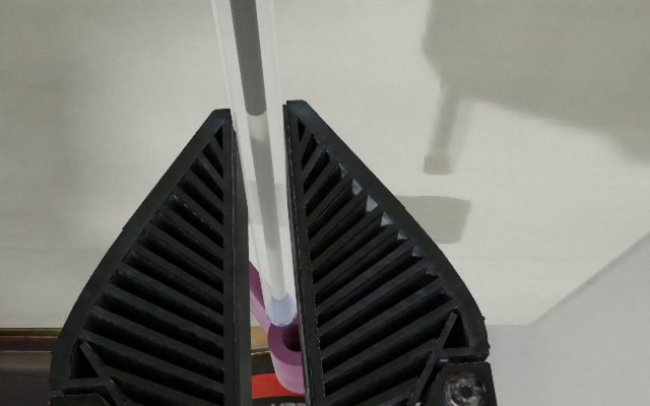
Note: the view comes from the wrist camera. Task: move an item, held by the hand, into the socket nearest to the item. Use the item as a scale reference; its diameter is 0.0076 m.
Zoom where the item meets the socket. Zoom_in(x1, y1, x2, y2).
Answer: zoom_in(210, 276, 340, 406)
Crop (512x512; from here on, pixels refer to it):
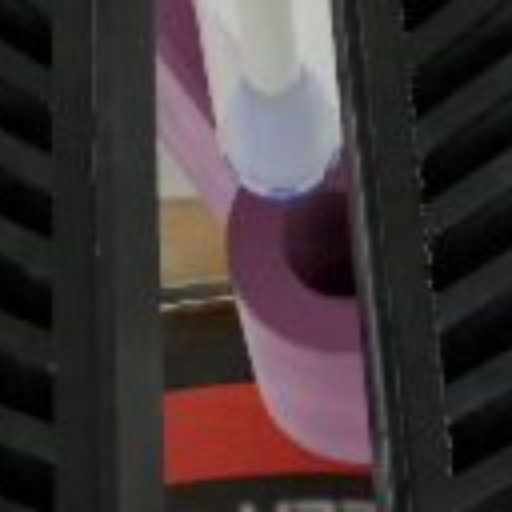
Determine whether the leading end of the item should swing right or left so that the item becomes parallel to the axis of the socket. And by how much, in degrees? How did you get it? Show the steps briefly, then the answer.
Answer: Leading end at (281, 146)
10 mm back along its center line: (274, 87)
If it were straight, that would be at (271, 90)
The difference has a component of 3.7 px right
At about 16.67 px/mm, that's 3.7 / 16.67 = 0.2 mm
Its tail end leans asin(0.2 / 10) = 1° that way, so its leading end points left
=> Right, 1 degree
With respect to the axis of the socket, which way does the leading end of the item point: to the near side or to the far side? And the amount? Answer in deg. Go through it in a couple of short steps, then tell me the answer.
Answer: If it were straight, the item would be seen about 20° from end-on
It's seen about 21° from end-on
Its tail end leans 21 - 20 = 1° to the far side, so its leading end points to the near side
=> Near side, 1 degree
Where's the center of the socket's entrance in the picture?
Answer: (345, 235)
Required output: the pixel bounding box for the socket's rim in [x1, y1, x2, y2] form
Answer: [280, 174, 409, 298]
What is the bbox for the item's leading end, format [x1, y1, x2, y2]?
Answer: [221, 90, 342, 204]
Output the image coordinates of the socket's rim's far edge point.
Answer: (334, 174)
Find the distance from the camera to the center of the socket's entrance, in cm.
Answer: 21.2 cm
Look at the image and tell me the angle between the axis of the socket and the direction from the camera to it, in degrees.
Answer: 18 degrees
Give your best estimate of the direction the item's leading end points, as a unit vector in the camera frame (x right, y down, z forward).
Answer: [0.00, 0.48, 0.88]
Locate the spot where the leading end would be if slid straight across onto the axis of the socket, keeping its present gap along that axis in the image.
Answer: (331, 142)
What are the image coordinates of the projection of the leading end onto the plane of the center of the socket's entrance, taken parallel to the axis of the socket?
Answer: (299, 239)
